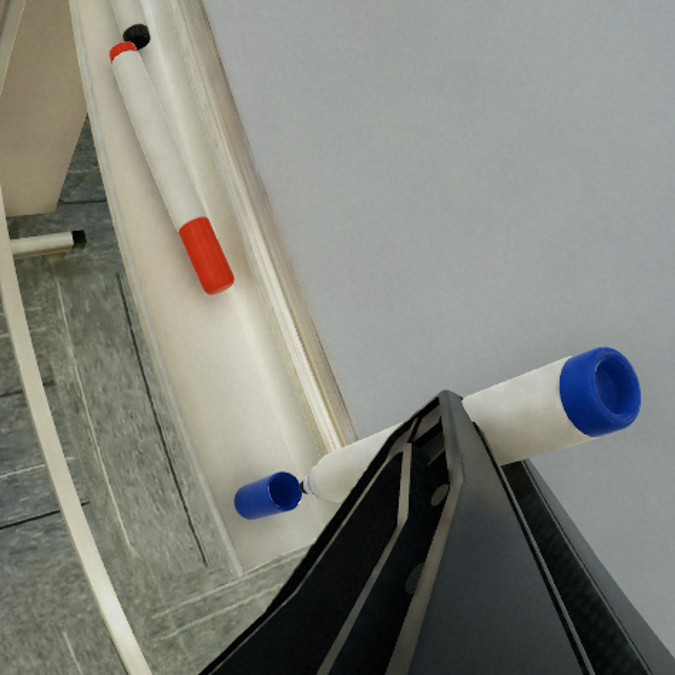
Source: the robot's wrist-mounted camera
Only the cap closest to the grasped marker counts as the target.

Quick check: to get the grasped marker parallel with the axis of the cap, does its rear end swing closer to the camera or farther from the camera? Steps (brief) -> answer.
Leading end at [302, 488]
50 mm back along its center line: [409, 454]
If it were straight, that would be at [438, 443]
The difference has a component of 29.1 px closer to the camera
At about 4.2 px/mm, that's 29.1 / 4.2 = 6.9 mm
Its rear end leans asin(6.9 / 50) = 8° that way, so its leading end points farther from the camera
Final answer: farther
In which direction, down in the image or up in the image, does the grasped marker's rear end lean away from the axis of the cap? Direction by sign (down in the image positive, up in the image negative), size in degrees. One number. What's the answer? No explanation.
0
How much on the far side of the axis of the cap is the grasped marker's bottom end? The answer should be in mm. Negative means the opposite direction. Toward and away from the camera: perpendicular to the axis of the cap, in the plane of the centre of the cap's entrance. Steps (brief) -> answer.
Leading end at [302, 488], cap at [284, 490]
Gap along the axis ≈ 11.9 mm
Pushed straight in, it lands at [280, 495]
Its miss has a component of 6.0 px closer to the camera
Scale that way ≈ 3.35 px/mm
Offset = 6.0 / 3.35 = 1.8 mm
Final answer: -1.8
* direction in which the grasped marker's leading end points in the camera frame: [-0.54, 0.26, 0.80]
